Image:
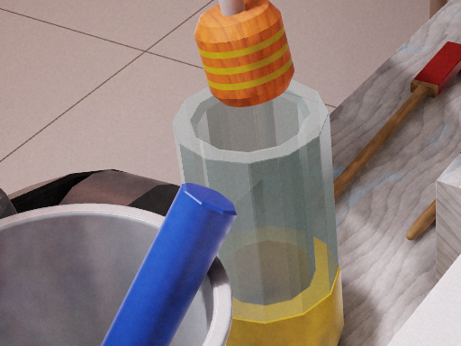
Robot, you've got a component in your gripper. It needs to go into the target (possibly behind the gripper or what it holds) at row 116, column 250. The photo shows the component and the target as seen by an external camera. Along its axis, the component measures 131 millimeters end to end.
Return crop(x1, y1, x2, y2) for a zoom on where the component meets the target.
crop(140, 0, 400, 260)
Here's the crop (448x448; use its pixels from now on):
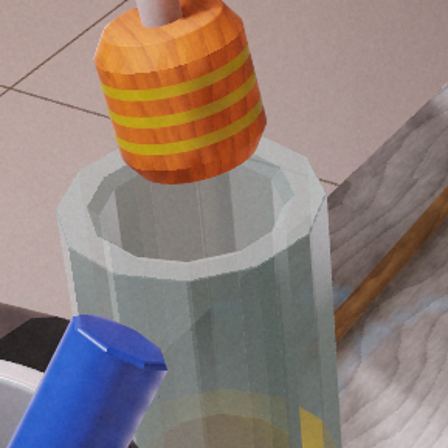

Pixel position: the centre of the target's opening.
(190, 201)

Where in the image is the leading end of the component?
(198, 156)

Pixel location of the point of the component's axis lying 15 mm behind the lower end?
(178, 78)

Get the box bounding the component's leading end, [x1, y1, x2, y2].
[135, 127, 263, 187]

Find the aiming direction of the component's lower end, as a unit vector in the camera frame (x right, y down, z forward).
[0.25, 0.86, 0.45]

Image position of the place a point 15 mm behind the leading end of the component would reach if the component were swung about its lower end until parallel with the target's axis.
(191, 82)

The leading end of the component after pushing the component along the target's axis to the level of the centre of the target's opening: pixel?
(202, 187)

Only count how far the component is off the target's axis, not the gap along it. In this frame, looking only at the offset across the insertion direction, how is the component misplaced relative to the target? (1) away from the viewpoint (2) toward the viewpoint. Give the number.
1

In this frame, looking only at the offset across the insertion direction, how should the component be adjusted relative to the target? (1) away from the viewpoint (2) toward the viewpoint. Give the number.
2

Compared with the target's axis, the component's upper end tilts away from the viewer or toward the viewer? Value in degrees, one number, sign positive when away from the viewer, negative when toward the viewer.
9.4

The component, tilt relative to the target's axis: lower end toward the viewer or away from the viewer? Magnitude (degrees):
9.4° toward

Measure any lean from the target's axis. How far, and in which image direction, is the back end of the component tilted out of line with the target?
8.2° to the left

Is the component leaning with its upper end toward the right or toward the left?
Its upper end is leaning toward the left.
